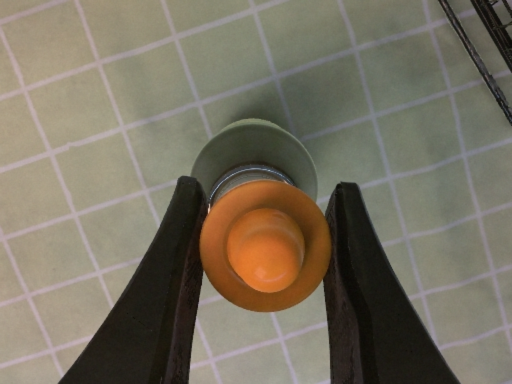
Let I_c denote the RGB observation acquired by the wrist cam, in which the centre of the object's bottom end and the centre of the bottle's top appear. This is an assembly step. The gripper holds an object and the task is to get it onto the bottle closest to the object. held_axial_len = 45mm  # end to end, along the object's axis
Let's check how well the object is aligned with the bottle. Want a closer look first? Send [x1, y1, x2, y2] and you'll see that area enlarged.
[100, 94, 390, 384]
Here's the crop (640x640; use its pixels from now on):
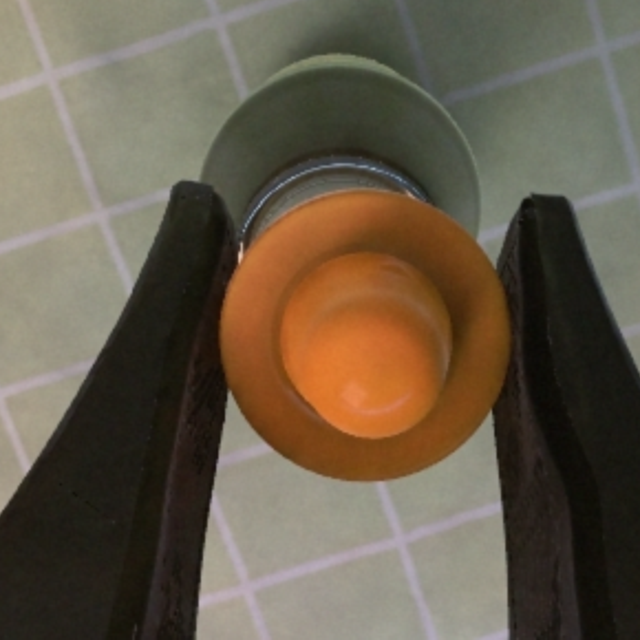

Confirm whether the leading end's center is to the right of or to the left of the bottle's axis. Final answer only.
Right

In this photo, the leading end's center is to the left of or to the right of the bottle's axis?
Right

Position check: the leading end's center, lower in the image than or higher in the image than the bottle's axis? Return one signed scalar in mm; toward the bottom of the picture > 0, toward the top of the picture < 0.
0

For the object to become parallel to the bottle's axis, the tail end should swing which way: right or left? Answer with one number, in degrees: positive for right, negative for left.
+0.3

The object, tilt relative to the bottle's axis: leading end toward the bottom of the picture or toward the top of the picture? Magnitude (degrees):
Down, 10.6°

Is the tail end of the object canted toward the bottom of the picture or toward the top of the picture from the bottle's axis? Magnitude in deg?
Up, 10.6°
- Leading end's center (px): [361, 320]
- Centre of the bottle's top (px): [341, 269]
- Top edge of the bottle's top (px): [341, 180]
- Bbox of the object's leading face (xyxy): [229, 188, 494, 453]
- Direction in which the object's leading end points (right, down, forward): [-0.01, 0.01, 1.00]
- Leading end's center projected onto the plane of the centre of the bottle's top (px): [356, 268]
